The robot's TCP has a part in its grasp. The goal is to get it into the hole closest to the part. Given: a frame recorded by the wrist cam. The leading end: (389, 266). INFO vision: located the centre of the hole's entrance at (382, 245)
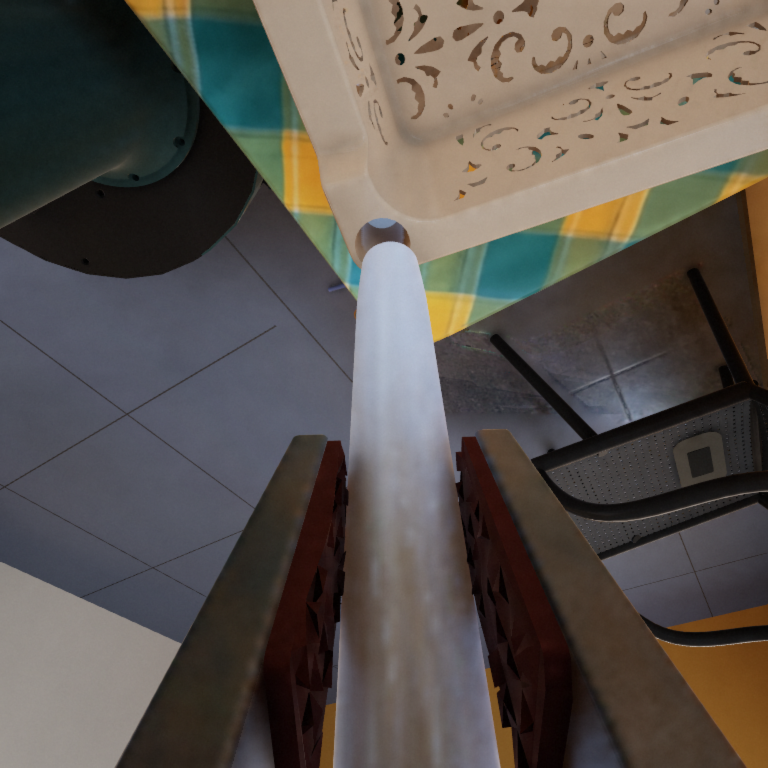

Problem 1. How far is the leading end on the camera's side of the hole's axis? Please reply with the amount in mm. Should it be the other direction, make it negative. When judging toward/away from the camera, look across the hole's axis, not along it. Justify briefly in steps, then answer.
Leading end at (389, 266), hole at (382, 245)
Gap along the axis ≈ 14.6 mm
Pushed straight in, it lands at (389, 244)
Its miss has a component of 0.6 px closer to the camera
Scale that way ≈ 3.27 px/mm
Offset = 0.6 / 3.27 = 0.2 mm
=> 0.2
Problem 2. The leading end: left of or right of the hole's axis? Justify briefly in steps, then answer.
Leading end at (389, 266), hole at (382, 245)
Gap along the axis ≈ 14.6 mm
Pushed straight in, it lands at (389, 244)
Its miss has a component of 6.6 px right
Scale that way ≈ 3.4 px/mm
Offset = 6.6 / 3.4 = 1.9 mm
=> right
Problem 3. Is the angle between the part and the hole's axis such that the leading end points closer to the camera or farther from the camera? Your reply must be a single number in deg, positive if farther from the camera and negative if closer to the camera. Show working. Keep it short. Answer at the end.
If it were straight, the part would be seen about 26° from end-on
It's seen about 30° from end-on
Its tail end leans 30 - 26 = 4° farther from the camera, so its leading end points closer to the camera
=> -4
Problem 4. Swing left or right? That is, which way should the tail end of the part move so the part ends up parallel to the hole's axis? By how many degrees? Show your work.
Leading end at (389, 266)
50 mm back along its center line: (396, 399)
If it were straight, that would be at (394, 385)
The difference has a component of 2.4 px right
At about 5.27 px/mm, that's 2.4 / 5.27 = 0.5 mm
Its tail end leans asin(0.5 / 50) = 1° that way, so its leading end points left
=> left, 1°
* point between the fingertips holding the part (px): (402, 484)
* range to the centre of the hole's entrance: 14.3 cm
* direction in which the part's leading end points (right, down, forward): [-0.02, -0.69, 0.72]
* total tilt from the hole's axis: 4°
